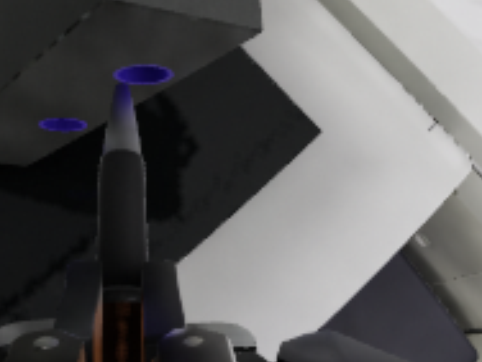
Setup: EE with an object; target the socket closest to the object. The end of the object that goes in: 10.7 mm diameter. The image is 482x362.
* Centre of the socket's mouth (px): [143, 74]
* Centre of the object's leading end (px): [121, 86]
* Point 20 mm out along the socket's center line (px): [144, 156]
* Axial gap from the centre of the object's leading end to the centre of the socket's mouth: 2.3 mm
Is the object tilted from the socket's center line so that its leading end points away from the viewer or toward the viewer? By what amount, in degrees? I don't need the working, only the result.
Away, 11.5°
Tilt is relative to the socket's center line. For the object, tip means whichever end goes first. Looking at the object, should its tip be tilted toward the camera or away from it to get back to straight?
toward
